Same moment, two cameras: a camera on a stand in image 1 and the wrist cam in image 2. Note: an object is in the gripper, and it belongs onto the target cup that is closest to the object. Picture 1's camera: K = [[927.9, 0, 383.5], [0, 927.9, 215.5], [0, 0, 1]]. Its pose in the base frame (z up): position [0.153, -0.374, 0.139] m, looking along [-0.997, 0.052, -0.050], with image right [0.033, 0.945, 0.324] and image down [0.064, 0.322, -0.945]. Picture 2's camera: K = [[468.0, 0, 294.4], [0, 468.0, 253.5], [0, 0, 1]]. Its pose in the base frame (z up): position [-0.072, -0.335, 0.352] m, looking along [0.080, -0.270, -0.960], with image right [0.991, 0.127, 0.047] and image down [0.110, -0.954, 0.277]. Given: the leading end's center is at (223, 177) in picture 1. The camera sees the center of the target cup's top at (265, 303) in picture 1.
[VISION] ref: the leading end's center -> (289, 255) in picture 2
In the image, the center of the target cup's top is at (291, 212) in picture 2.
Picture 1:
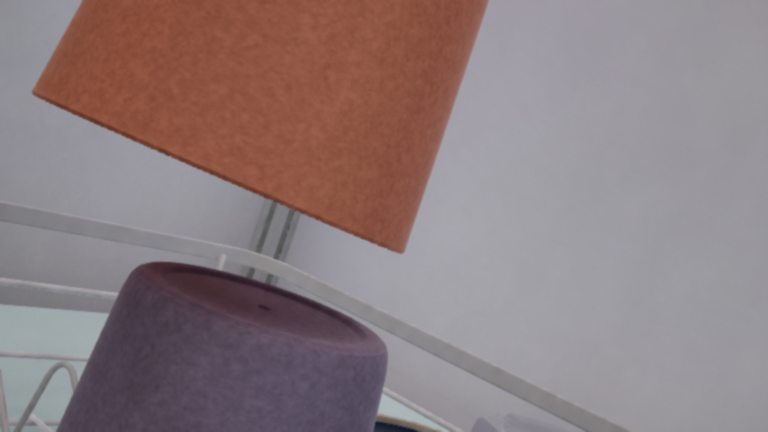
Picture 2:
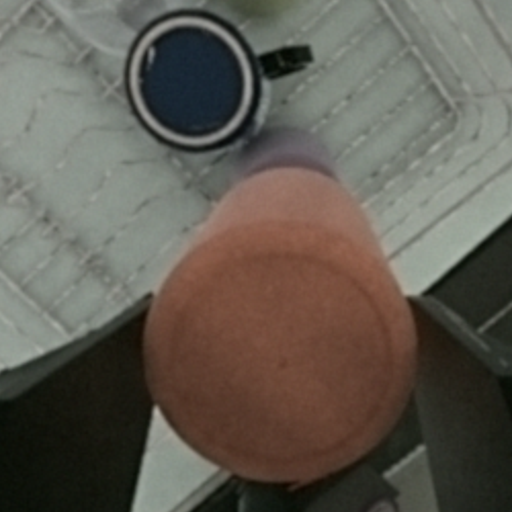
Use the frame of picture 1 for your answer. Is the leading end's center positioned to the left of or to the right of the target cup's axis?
left
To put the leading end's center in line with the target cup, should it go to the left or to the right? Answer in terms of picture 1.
right
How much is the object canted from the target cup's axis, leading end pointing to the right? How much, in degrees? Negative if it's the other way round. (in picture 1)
-5
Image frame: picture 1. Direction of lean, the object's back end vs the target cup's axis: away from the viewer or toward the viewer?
away
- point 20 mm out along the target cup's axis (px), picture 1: (293, 219)
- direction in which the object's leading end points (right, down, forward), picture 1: [-0.40, 0.92, -0.02]
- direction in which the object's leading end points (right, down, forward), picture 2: [0.01, -0.19, 0.98]
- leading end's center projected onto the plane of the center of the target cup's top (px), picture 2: (287, 243)
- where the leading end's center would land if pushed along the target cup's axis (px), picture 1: (190, 278)
